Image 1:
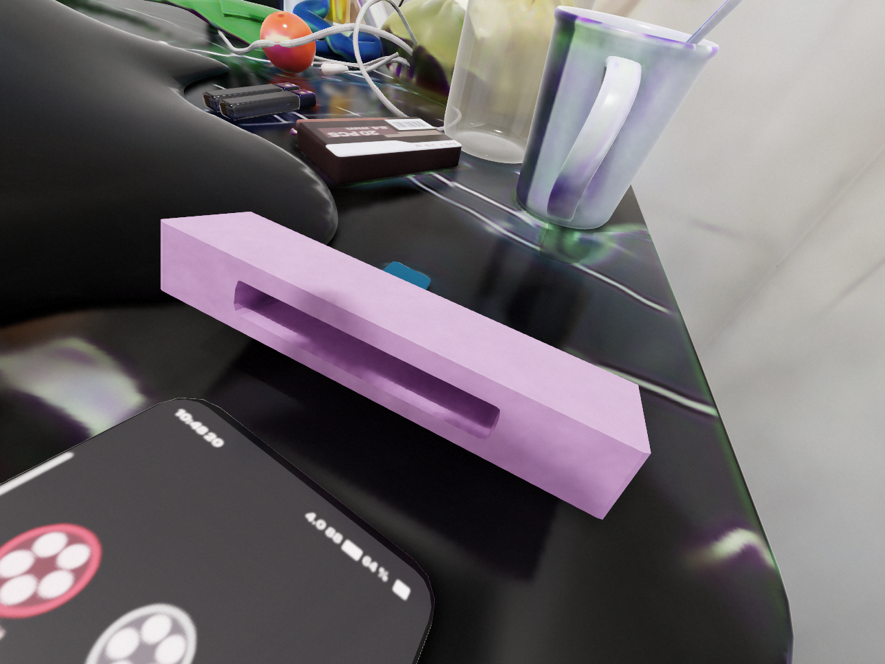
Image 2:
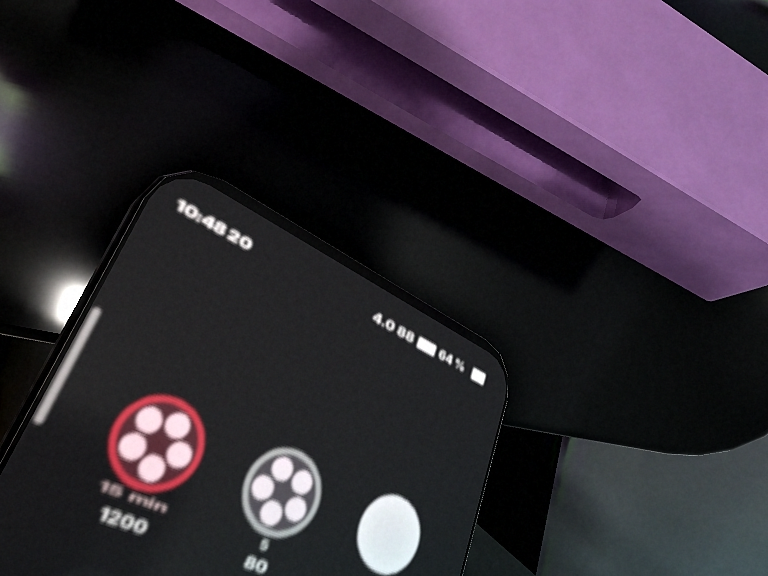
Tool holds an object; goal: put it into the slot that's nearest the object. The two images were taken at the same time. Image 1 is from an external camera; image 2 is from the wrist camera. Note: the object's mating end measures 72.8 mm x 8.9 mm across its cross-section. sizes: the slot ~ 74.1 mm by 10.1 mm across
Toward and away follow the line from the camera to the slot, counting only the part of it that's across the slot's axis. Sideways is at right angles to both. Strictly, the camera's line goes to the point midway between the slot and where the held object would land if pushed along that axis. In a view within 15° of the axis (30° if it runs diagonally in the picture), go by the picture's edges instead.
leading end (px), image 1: (311, 488)
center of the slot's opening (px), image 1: (355, 357)
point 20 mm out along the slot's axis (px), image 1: (301, 395)
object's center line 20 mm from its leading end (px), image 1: (243, 562)
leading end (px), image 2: (358, 268)
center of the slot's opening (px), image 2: (425, 96)
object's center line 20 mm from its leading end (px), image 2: (318, 376)
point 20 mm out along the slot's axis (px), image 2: (382, 210)
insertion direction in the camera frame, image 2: [0.31, -0.87, 0.39]
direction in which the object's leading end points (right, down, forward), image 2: [0.31, -0.87, 0.38]
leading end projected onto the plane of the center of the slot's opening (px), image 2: (391, 183)
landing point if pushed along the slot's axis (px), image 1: (354, 443)

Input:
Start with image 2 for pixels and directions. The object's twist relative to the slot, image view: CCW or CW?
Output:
CW

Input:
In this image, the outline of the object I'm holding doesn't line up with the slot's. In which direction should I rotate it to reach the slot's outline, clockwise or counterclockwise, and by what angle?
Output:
Counterclockwise, 11.7°.

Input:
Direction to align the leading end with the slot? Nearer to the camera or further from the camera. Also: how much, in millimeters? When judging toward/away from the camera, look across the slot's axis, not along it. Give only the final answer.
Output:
nearer, 25.6 mm

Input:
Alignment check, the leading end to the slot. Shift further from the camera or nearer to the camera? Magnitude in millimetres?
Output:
nearer, 25.6 mm

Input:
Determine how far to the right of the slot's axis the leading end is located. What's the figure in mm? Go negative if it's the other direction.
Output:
-0.2

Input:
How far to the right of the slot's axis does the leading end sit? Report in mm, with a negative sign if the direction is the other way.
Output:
-0.2

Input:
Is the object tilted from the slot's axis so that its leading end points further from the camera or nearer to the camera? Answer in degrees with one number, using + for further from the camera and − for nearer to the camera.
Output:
-0.2
